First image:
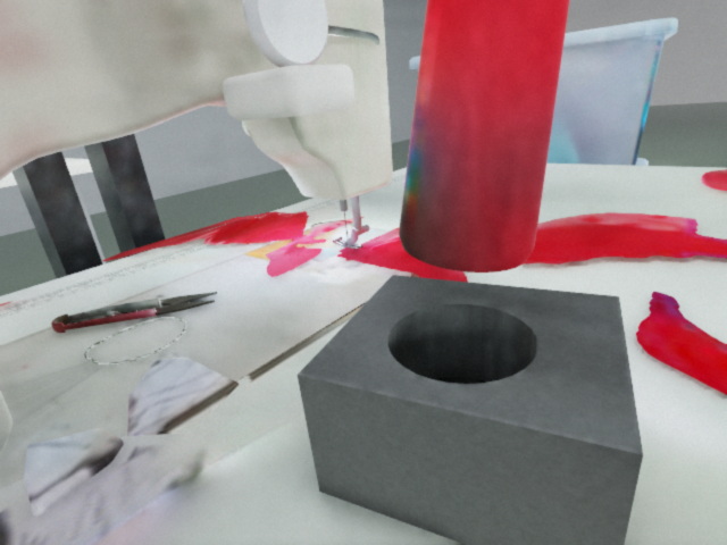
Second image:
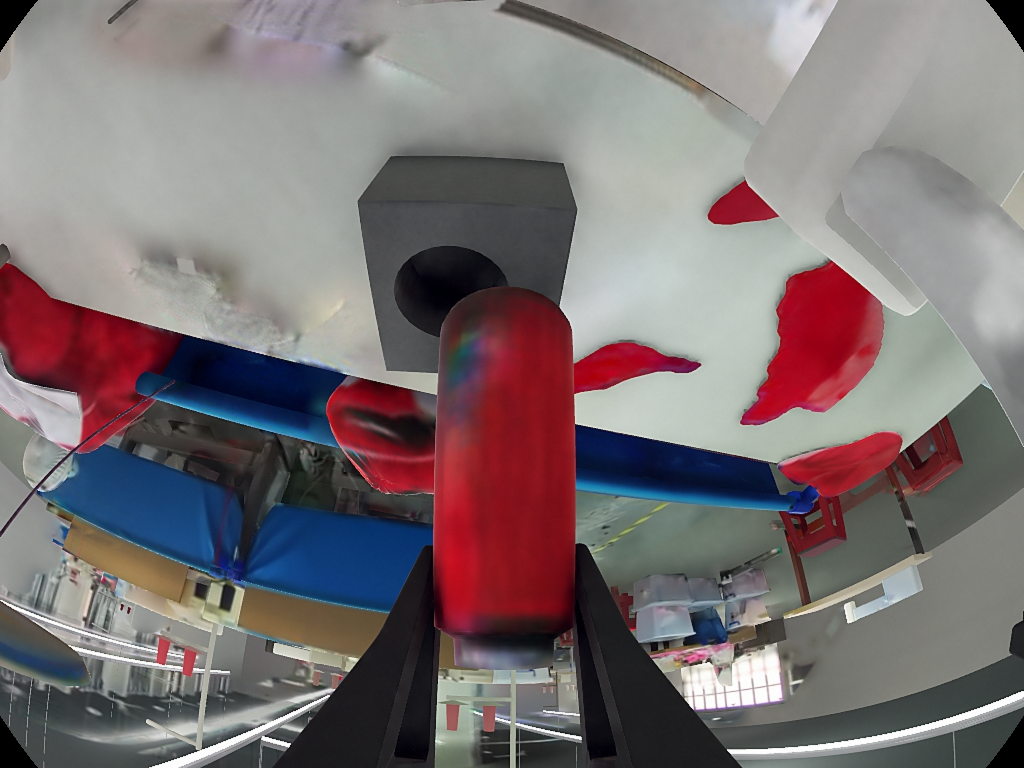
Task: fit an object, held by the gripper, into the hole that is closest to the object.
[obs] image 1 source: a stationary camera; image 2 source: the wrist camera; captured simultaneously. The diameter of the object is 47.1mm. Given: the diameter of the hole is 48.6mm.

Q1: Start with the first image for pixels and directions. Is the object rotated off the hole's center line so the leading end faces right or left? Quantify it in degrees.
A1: left, 7°
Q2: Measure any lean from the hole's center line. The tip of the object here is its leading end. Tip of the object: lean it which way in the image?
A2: Right
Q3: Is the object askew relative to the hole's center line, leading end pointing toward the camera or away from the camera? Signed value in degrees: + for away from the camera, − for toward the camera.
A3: 1
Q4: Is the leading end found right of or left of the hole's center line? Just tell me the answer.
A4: right
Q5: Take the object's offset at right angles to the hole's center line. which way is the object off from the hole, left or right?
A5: right
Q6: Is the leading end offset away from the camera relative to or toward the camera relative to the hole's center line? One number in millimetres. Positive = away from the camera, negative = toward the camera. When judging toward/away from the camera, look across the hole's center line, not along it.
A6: 23.1
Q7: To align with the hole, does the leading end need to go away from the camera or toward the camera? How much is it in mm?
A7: toward, 23.1 mm
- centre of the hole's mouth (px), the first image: (460, 337)
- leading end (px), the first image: (463, 246)
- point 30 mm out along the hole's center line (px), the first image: (459, 254)
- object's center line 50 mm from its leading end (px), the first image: (483, 97)
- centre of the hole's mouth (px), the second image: (451, 296)
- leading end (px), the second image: (506, 330)
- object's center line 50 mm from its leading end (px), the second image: (505, 458)
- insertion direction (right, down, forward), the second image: [0.00, -0.76, 0.65]
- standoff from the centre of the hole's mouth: 24.2 mm
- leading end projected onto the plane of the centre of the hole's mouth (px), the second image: (507, 291)
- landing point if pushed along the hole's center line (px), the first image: (463, 305)
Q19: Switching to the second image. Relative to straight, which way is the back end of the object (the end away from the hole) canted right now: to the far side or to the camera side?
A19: Far side
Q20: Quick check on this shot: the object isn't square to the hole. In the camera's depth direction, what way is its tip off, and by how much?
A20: Toward the camera, 7°
